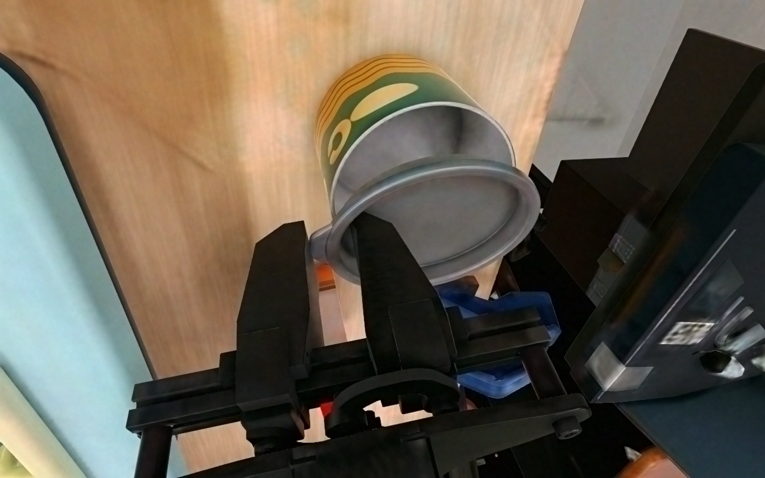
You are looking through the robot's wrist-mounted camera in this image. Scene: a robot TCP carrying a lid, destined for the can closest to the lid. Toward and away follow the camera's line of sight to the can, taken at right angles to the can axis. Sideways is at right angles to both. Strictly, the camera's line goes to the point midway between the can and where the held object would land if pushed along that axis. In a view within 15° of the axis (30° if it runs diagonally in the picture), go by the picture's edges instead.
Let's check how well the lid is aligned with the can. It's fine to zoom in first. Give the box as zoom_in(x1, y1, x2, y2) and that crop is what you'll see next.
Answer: zoom_in(180, 10, 590, 420)
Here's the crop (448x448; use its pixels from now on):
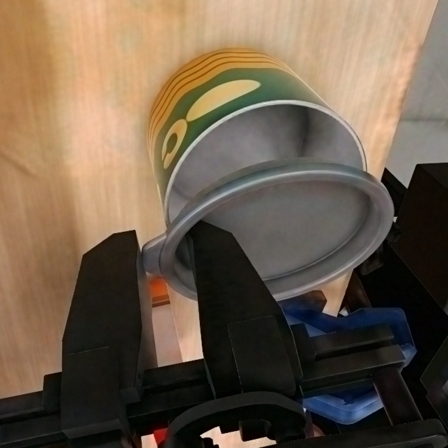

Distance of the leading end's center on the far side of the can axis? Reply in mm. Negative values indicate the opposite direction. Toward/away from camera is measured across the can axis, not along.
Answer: 0

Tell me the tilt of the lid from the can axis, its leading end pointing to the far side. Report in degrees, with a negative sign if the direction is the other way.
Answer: -16.2

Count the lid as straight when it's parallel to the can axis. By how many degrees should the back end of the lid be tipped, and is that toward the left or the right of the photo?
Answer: 9.7°, toward the right.

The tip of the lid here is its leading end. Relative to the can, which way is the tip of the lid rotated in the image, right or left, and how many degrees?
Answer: Right, 9.7 degrees

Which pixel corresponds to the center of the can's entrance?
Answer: (268,202)

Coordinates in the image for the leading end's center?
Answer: (269,226)

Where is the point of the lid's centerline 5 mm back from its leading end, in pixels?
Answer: (274,240)

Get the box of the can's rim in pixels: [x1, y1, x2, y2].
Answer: [168, 104, 363, 277]

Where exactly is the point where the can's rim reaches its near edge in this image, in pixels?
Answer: (224,120)

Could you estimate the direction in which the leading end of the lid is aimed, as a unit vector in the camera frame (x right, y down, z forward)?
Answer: [-0.19, -0.83, 0.52]

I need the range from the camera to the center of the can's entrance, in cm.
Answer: 14.7 cm

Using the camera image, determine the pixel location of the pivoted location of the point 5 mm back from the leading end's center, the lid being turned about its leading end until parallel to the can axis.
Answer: (275,236)

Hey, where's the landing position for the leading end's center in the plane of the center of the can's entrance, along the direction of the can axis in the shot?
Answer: (260,208)
